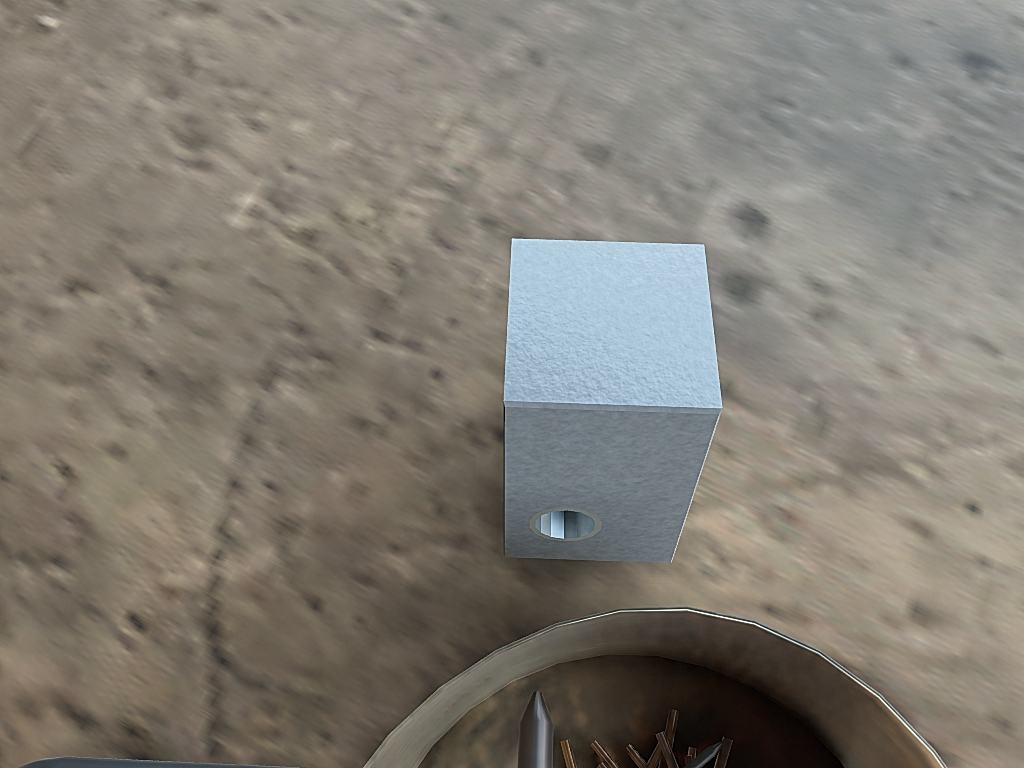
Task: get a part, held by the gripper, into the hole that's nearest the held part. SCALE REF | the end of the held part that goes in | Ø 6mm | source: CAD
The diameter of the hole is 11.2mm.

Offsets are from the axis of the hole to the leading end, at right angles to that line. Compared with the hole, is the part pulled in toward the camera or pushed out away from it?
Pushed out

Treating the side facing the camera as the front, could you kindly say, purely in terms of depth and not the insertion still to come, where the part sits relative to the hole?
Behind it

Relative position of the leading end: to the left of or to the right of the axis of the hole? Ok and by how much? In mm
left, 4.7 mm

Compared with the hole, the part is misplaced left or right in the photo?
Left
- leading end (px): (537,692)
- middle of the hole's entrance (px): (565,524)
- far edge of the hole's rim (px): (564,538)
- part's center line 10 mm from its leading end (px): (535,751)
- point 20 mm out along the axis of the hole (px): (565,628)
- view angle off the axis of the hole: 62.5°
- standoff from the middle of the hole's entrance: 28.8 mm
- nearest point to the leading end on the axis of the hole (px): (564,678)
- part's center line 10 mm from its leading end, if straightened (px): (536,752)
